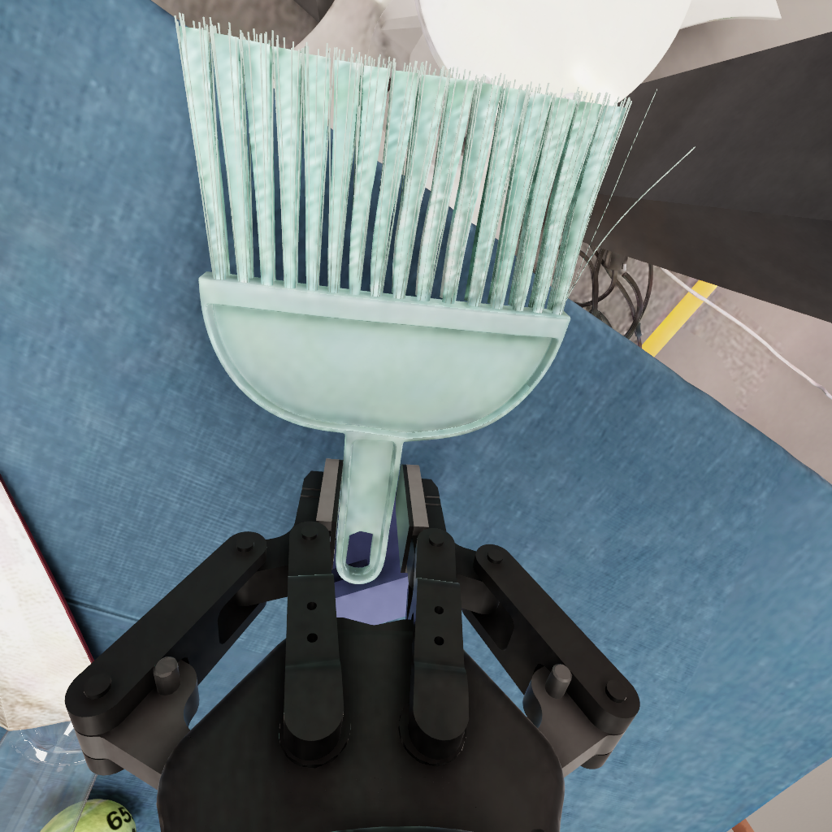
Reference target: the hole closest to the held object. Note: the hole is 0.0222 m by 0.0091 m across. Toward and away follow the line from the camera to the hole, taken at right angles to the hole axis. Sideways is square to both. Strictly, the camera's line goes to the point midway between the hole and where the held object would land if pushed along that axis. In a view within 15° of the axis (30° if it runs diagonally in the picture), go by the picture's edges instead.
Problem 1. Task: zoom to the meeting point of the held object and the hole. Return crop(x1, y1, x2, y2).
crop(210, 400, 450, 640)
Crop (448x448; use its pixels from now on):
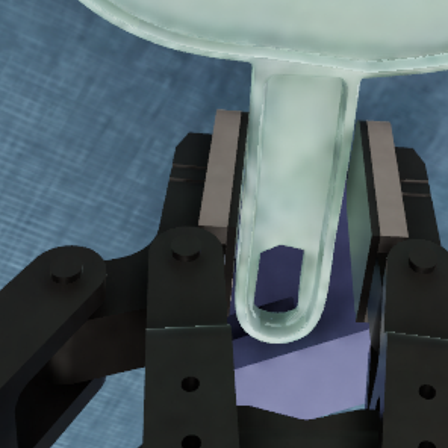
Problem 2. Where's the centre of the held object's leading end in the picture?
[275, 332]
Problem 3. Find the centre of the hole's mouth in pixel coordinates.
[253, 320]
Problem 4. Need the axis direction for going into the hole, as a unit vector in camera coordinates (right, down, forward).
[0.27, 0.84, 0.46]
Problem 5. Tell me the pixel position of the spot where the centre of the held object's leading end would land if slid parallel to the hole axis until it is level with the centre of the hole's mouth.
[278, 338]
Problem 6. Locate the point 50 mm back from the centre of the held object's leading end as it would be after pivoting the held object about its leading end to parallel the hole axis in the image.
[201, 174]
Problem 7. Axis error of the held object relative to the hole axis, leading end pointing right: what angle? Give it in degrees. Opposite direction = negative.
-21
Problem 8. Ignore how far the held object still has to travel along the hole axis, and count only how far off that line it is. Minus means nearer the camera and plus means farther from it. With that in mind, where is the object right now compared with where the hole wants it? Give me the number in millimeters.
-10.0 mm
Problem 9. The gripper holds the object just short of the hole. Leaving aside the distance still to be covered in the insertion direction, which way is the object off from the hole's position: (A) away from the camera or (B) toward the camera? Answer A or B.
B
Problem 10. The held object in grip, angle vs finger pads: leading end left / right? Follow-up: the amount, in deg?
Right, 1 deg
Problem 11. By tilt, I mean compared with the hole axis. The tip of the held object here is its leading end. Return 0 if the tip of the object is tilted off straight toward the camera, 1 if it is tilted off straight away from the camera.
1
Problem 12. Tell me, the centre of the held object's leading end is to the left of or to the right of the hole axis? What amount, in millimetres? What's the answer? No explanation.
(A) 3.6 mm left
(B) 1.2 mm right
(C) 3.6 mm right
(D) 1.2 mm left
C
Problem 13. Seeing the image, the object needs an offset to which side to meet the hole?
The left
